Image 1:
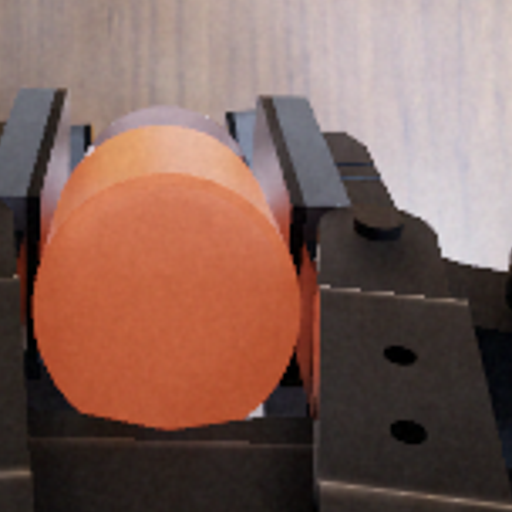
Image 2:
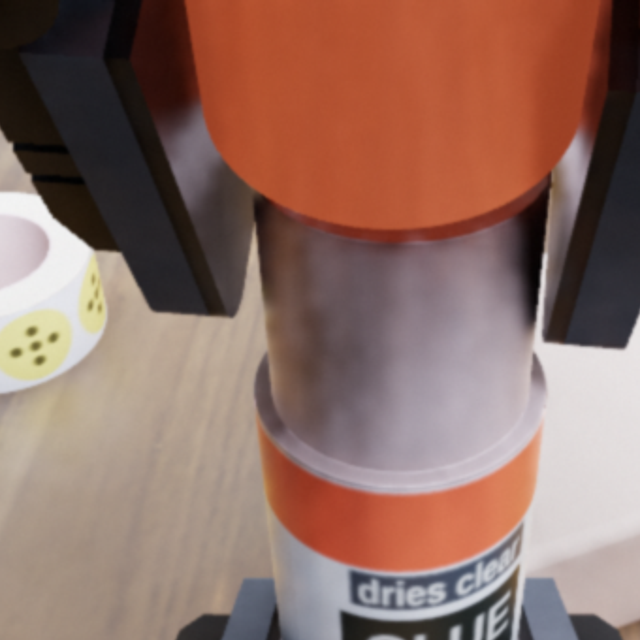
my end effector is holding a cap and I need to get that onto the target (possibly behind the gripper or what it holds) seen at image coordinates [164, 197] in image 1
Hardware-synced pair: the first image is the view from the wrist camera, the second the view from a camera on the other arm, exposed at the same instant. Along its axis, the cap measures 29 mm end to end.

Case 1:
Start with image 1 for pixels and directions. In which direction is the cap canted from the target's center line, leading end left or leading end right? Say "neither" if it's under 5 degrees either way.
neither
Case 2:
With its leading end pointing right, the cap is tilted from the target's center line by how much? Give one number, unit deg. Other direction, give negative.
-1
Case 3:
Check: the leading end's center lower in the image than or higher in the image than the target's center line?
lower
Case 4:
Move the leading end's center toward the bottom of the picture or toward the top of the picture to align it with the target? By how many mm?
up, 4.4 mm
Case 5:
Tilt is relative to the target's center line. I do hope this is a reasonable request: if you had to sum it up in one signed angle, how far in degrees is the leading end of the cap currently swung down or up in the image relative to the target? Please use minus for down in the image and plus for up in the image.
+12°
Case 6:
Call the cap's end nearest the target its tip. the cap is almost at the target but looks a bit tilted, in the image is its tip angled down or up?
its tip is angled up.
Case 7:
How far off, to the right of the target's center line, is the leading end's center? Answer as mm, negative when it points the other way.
-0.3
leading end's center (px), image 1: x=162, y=235
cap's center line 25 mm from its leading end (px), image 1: x=166, y=299
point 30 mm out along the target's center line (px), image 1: x=164, y=199
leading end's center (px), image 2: x=392, y=89
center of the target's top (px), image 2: x=401, y=153
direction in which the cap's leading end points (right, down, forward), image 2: [0.00, 0.53, 0.85]
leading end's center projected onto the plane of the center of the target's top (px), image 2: x=392, y=184
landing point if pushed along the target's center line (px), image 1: x=162, y=232
